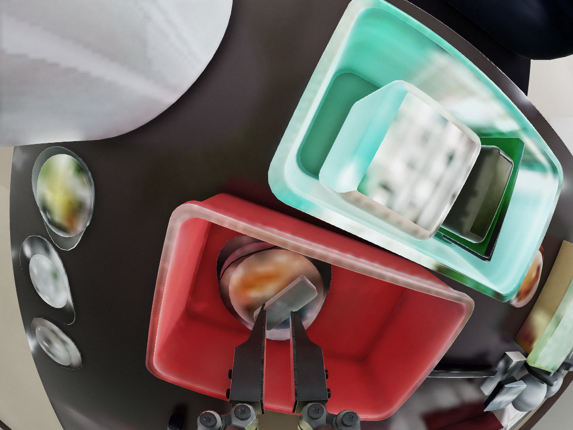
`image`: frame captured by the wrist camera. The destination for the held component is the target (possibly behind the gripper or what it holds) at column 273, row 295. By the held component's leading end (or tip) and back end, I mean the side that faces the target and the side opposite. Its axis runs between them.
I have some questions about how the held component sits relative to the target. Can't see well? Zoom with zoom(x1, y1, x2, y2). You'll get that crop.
zoom(220, 180, 370, 330)
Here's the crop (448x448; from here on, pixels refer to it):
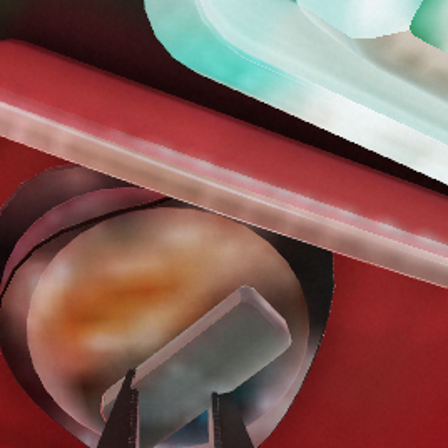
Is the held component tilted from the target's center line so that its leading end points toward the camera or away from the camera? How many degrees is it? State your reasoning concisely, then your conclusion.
If it were straight, the held component would be seen about 32° from end-on
It's seen about 31° from end-on
Its back end leans 32 - 31 = 1° toward the camera, so its leading end points away from the camera
Answer: Away, 1°
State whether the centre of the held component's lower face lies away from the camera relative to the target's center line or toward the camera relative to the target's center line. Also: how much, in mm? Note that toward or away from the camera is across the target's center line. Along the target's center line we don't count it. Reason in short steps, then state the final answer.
Leading end at [192, 358], target at [160, 347]
Gap along the axis ≈ 5.1 mm
Pushed straight on, it lands at [191, 344]
Its miss has a component of 1.4 px toward the camera
Scale that way ≈ 4.46 px/mm
Offset = 1.4 / 4.46 = 0.3 mm
Answer: Toward, 0.3 mm
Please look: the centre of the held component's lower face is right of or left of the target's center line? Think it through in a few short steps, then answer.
Leading end at [192, 358], target at [160, 347]
Gap along the axis ≈ 5.1 mm
Pushed straight on, it lands at [191, 344]
Its miss has a component of 31.7 px right
Scale that way ≈ 5.29 px/mm
Offset = 31.7 / 5.29 = 6.0 mm
Answer: Right
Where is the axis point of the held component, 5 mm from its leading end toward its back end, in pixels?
[194, 372]
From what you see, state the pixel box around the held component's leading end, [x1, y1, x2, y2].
[99, 277, 288, 430]
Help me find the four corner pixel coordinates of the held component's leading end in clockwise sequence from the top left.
[99, 391], [246, 277], [288, 321], [143, 430]
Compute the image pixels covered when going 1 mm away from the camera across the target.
4.5
